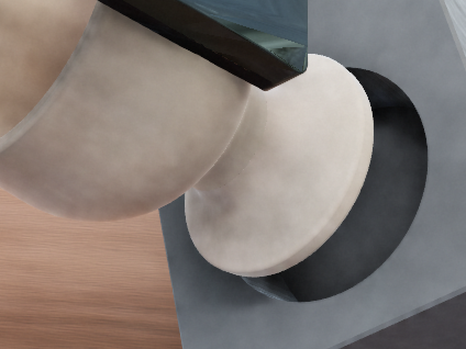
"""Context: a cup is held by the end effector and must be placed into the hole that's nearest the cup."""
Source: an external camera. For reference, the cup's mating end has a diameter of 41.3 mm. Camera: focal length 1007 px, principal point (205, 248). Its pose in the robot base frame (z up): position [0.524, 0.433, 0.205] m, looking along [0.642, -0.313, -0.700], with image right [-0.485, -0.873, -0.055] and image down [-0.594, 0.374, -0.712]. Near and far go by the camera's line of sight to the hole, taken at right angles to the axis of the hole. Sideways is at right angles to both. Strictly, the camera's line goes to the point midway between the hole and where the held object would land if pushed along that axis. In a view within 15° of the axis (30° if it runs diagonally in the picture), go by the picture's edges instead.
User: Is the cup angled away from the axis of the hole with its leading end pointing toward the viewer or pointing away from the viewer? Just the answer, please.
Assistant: toward
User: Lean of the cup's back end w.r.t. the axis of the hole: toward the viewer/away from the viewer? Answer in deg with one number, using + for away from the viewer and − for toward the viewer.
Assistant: +8
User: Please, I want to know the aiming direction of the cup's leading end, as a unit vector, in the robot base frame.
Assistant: [-0.14, -0.69, -0.71]
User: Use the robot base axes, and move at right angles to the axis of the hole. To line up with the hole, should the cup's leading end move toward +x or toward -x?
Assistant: -x
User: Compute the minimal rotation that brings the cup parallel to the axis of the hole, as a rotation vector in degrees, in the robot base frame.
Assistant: [2, -6, 5]
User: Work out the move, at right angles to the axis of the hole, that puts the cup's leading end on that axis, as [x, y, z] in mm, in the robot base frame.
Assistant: [-2.1, -1.0, 1.0]
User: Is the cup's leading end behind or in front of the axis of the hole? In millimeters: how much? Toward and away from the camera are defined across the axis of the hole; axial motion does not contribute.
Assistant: 2.3 mm behind
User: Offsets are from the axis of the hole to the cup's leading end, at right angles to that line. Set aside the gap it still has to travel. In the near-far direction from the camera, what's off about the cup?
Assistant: It's too far from the camera.
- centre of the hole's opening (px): (315, 182)
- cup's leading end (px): (282, 169)
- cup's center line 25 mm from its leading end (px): (180, 110)
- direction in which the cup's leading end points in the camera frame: [0.71, 0.33, 0.62]
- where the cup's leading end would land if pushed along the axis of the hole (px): (303, 181)
